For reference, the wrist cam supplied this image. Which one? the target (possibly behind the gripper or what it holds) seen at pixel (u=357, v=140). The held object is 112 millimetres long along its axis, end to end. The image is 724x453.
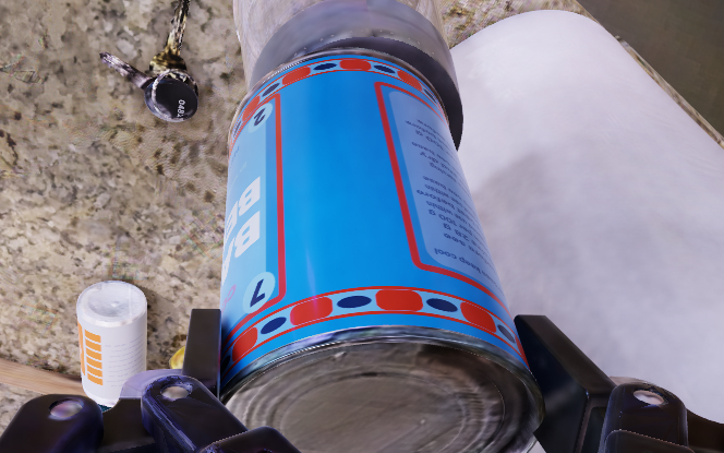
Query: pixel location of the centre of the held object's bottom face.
[336, 149]
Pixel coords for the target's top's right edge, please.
[464, 120]
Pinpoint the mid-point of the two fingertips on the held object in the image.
[358, 330]
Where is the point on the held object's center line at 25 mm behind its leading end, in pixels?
[342, 196]
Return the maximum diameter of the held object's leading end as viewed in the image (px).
222
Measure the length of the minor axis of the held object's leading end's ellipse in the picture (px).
181
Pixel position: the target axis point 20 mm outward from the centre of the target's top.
[363, 170]
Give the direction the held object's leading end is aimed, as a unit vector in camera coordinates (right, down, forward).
[0.02, -0.73, 0.68]
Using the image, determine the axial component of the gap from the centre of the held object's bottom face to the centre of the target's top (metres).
0.0050
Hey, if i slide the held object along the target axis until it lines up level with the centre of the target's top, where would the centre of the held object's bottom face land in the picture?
[335, 142]
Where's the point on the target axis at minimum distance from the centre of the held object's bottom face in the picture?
[358, 147]
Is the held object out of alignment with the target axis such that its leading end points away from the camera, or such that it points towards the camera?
Towards
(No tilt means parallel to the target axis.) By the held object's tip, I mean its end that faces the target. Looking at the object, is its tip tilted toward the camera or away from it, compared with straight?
toward
